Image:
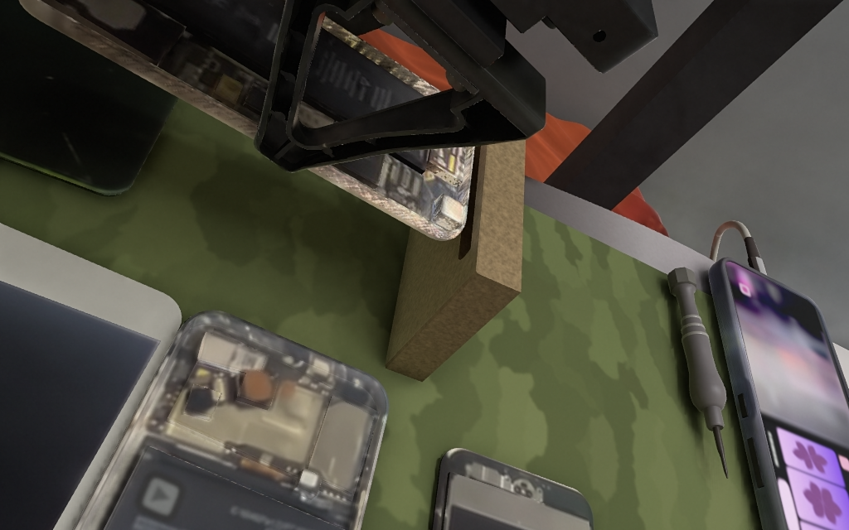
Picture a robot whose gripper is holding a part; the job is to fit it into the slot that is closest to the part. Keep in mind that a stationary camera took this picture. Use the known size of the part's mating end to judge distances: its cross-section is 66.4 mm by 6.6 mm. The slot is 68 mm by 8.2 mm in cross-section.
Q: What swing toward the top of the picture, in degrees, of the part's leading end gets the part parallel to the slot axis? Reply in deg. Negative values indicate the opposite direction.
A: 5.3
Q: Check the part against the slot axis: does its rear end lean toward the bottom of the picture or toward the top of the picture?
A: up
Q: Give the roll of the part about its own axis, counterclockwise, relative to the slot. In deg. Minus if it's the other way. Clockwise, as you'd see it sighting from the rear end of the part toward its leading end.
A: -0.2
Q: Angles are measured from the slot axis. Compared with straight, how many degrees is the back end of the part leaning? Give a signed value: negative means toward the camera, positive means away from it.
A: -4.1°
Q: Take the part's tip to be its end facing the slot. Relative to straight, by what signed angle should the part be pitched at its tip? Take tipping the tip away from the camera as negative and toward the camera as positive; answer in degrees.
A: +4.1°
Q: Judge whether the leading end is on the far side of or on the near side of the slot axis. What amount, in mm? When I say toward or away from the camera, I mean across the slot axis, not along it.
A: near side, 1 mm
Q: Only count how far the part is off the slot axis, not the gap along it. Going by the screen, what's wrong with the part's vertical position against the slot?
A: It's high
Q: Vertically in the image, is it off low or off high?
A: High
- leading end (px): [468, 179]
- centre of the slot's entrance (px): [471, 185]
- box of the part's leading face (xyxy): [455, 123, 479, 242]
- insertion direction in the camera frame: [0.88, 0.38, 0.28]
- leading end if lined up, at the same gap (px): [465, 182]
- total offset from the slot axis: 2 mm
